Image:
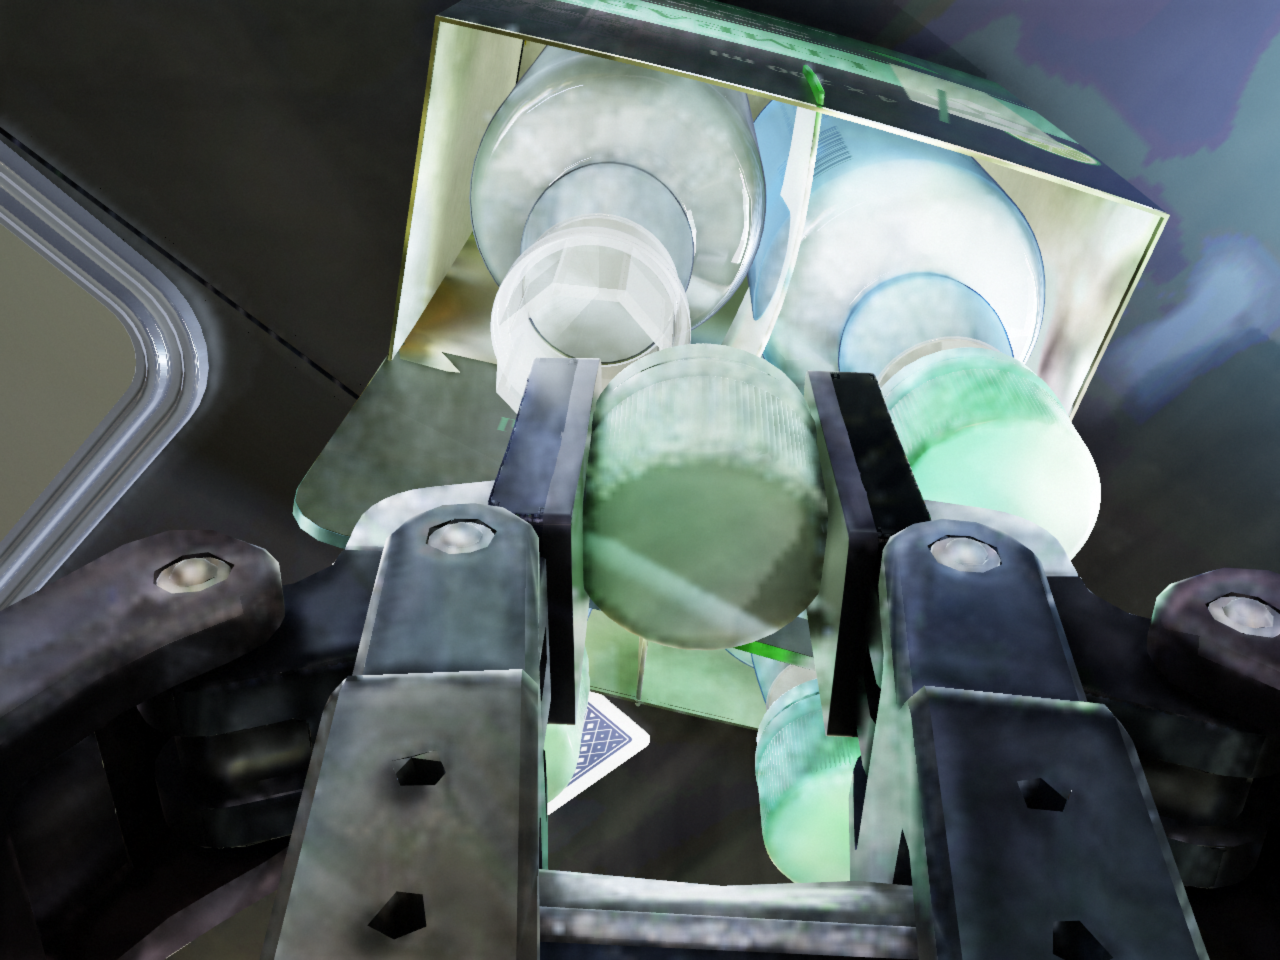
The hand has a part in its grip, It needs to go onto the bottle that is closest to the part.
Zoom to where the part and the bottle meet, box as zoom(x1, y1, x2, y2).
zoom(240, 180, 990, 930)
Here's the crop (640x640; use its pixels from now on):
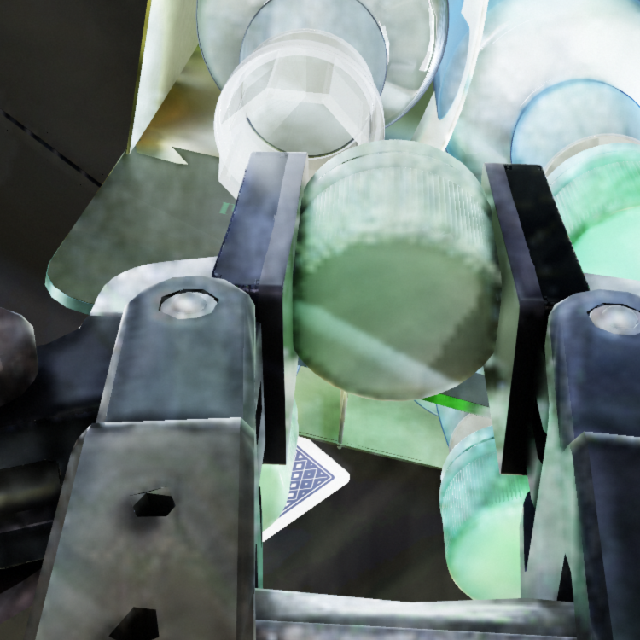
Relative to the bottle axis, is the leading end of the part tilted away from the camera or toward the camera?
Toward
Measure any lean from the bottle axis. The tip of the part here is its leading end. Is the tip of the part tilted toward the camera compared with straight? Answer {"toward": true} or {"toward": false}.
{"toward": true}
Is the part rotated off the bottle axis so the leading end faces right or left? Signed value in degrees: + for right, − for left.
-1
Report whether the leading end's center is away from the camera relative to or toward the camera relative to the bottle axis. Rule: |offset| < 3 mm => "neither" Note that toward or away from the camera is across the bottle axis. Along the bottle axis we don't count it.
Away
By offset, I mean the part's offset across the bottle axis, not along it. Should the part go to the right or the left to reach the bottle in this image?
The left
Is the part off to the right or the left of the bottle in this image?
The right
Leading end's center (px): (392,226)
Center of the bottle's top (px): (292,160)
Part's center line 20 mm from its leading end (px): (394,322)
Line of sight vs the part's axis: 32°
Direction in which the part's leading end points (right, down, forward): [0.03, -0.56, 0.83]
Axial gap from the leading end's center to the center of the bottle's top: 6.9 mm
